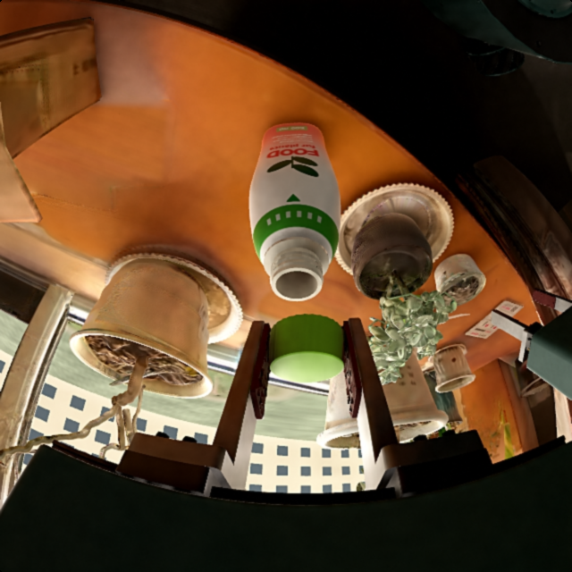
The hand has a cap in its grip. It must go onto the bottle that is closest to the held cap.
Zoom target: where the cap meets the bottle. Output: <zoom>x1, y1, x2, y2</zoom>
<zoom>240, 240, 400, 400</zoom>
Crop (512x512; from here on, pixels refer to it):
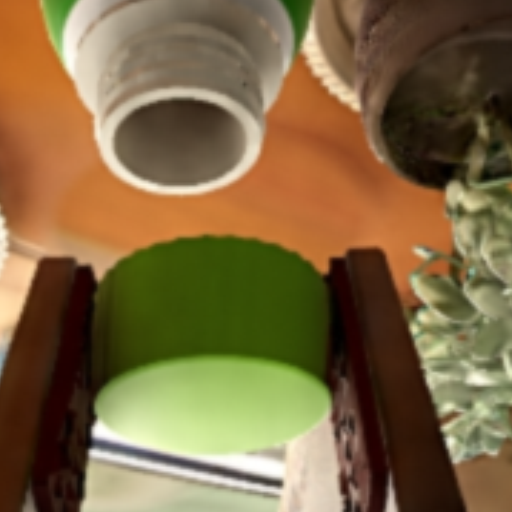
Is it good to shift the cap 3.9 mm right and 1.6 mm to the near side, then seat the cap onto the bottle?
Not yet. That move goes the wrong way. Shift the cap 3.9 mm left and 1.6 mm to the near side. Then push it straight on.
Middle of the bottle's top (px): [180, 144]
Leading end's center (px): [211, 303]
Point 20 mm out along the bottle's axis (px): [181, 254]
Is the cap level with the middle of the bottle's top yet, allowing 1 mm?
No
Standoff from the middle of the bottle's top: 27.1 mm
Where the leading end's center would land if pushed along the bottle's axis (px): [205, 150]
